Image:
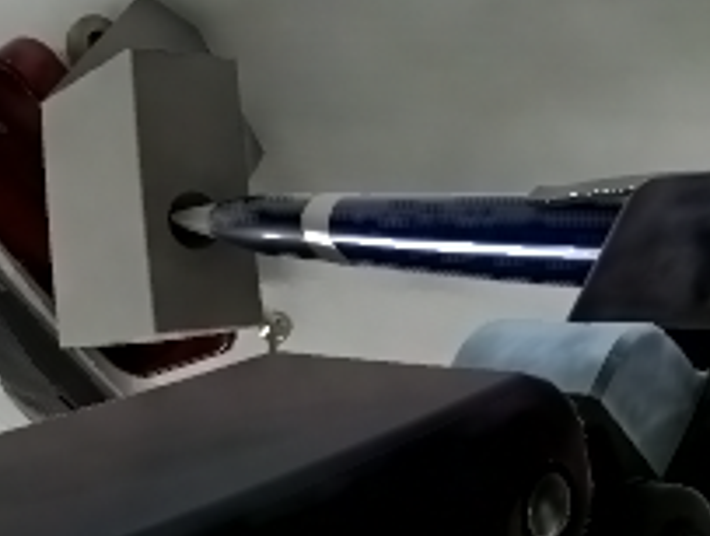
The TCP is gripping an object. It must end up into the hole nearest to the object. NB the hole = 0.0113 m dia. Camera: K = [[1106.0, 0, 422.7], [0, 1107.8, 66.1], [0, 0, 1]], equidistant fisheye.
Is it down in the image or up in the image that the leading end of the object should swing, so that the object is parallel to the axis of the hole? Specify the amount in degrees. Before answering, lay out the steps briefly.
Leading end at (175, 217)
50 mm back along its center line: (349, 229)
If it were straight, that would be at (337, 164)
The difference has a component of 65.1 px down in the image
At about 6.76 px/mm, that's 65.1 / 6.76 = 9.6 mm
Its back end leans asin(9.6 / 50) = 11° that way, so its leading end points up in the image
=> down, 11 deg
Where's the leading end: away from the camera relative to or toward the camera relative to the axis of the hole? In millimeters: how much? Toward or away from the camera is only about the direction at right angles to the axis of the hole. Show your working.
Leading end at (175, 217), hole at (194, 220)
Gap along the axis ≈ 2.2 mm
Pushed straight in, it lands at (169, 219)
Its miss has a component of 23.8 px toward the camera
Scale that way ≈ 4.56 px/mm
Offset = 23.8 / 4.56 = 5.2 mm
=> toward, 5.2 mm
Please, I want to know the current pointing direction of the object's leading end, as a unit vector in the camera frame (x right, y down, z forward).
[-0.69, 0.07, 0.72]
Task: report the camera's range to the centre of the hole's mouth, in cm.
21.0 cm
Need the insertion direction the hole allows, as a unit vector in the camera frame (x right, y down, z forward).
[-0.66, 0.26, 0.70]
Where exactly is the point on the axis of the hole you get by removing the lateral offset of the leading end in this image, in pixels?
(200, 218)
